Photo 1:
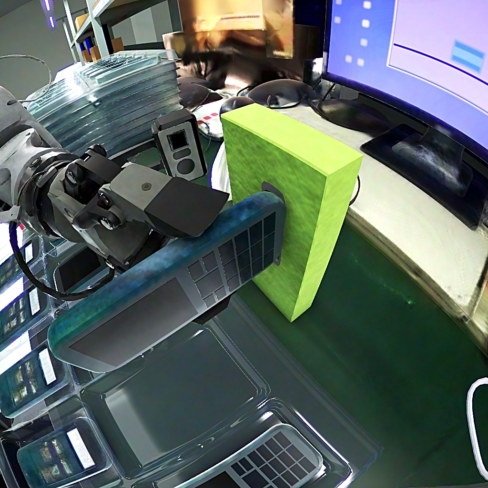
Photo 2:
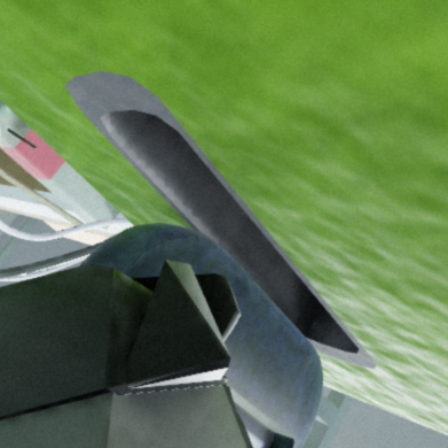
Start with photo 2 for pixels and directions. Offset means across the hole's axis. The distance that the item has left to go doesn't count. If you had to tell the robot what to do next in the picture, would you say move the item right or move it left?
I'd say move it left.
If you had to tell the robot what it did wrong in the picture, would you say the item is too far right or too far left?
I'd say it's too far right.
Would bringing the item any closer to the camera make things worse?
No
